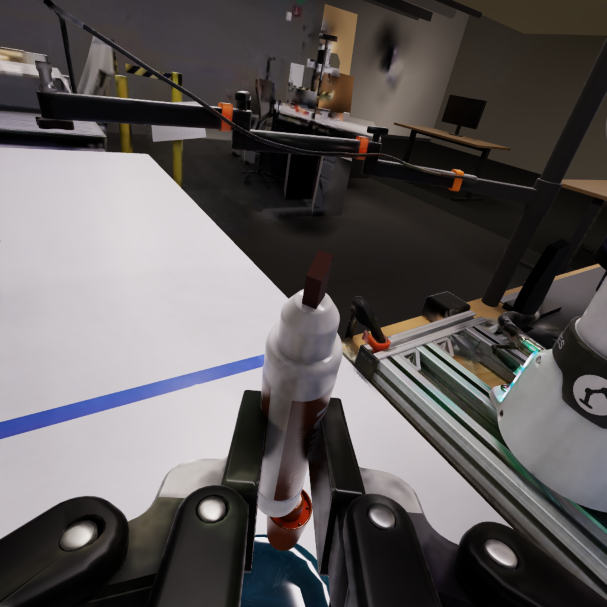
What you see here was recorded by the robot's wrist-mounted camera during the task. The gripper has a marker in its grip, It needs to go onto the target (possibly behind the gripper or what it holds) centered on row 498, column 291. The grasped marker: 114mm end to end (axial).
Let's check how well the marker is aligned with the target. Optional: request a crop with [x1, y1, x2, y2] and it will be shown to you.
[210, 410, 370, 570]
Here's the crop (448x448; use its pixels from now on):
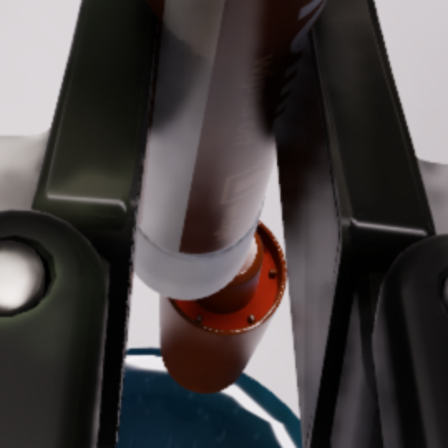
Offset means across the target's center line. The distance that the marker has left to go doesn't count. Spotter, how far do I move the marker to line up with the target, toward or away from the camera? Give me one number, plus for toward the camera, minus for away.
-3.5 mm
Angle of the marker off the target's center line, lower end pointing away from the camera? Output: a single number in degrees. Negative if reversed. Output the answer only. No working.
12
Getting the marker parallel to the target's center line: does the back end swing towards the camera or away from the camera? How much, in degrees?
Away, 12°
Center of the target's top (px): x=229, y=246
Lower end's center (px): x=186, y=228
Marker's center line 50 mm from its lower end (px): x=219, y=58
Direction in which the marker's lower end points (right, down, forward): [-0.12, 0.71, 0.69]
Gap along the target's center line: 7.4 mm
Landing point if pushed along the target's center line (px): x=180, y=258
